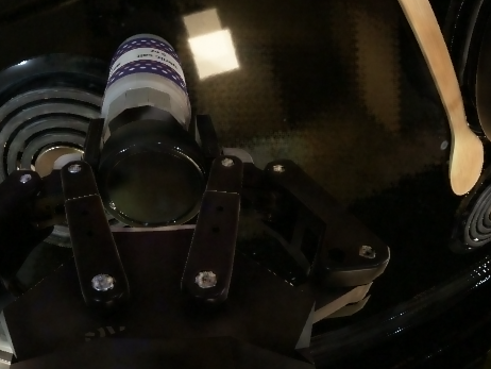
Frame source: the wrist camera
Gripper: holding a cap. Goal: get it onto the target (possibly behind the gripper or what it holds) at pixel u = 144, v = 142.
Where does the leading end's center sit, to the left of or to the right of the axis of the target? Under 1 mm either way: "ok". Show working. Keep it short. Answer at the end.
Leading end at [151, 163], target at [144, 142]
Gap along the axis ≈ 4.5 mm
Pushed straight on, it lands at [151, 157]
Its miss has a component of 6.0 px to the right
Scale that way ≈ 2.24 px/mm
Offset = 6.0 / 2.24 = 2.7 mm
Answer: Right

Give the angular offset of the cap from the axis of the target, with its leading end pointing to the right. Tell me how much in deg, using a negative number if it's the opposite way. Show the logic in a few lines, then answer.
Leading end at [151, 163]
20 mm back along its center line: [152, 189]
If it were straight, that would be at [151, 190]
The difference has a component of 0.4 px to the right
At about 2.53 px/mm, that's 0.4 / 2.53 = 0.2 mm
Its rear end leans asin(0.2 / 20) = 1° that way, so its leading end points to the left
Answer: -1

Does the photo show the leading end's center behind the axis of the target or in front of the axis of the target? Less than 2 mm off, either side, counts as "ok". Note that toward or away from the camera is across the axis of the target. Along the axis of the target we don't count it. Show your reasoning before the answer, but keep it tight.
Leading end at [151, 163], target at [144, 142]
Gap along the axis ≈ 4.5 mm
Pushed straight on, it lands at [151, 157]
Its miss has a component of 15.3 px away from the viewer
Scale that way ≈ 1.9 px/mm
Offset = 15.3 / 1.9 = 8.1 mm
Answer: Behind
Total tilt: 1°
